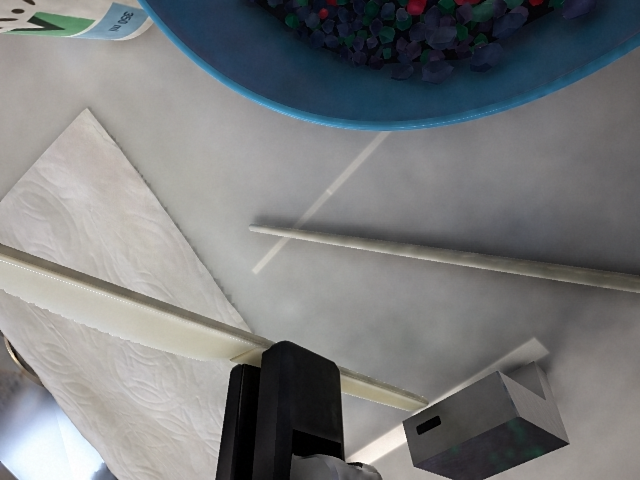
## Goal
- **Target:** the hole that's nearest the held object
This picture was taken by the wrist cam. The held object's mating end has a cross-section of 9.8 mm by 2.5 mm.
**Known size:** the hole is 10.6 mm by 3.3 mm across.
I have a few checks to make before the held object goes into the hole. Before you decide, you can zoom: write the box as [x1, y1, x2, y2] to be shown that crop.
[360, 360, 470, 470]
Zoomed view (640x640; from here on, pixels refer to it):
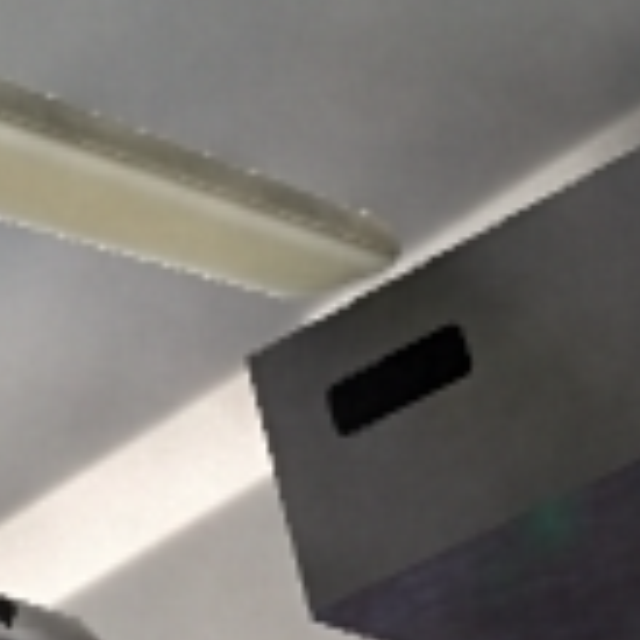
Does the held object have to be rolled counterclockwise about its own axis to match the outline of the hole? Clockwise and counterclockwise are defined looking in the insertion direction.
Yes
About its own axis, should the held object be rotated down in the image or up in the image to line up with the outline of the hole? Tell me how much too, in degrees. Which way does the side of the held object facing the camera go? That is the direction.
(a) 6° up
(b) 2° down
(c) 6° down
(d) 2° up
a
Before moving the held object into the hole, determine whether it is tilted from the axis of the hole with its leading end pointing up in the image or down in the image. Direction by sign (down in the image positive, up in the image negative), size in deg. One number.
-4
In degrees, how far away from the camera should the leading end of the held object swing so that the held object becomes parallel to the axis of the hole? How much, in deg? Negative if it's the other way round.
-7
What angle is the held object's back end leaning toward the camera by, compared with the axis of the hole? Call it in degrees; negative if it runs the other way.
7
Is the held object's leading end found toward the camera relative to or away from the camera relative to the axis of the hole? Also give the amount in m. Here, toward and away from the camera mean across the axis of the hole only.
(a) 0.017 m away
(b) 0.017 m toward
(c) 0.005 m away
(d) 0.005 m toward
c
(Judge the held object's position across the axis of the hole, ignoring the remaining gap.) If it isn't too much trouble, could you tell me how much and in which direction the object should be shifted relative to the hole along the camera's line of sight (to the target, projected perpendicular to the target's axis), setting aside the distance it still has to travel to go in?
5 mm toward the camera
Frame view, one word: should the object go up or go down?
down
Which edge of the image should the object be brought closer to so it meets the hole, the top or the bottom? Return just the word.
bottom
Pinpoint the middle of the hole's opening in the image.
(398, 380)
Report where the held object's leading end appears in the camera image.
(351, 265)
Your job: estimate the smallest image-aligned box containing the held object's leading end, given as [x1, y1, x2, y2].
[290, 224, 414, 305]
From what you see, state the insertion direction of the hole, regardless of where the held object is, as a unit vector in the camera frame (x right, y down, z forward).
[0.73, 0.48, 0.49]
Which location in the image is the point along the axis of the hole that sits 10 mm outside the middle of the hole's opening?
(297, 337)
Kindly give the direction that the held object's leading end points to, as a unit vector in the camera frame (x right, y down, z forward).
[0.68, 0.42, 0.60]
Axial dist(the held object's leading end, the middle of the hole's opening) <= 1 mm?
Yes
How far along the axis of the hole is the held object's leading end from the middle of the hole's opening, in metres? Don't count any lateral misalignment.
0.001 m
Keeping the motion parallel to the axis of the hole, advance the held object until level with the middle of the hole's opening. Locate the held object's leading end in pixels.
(358, 268)
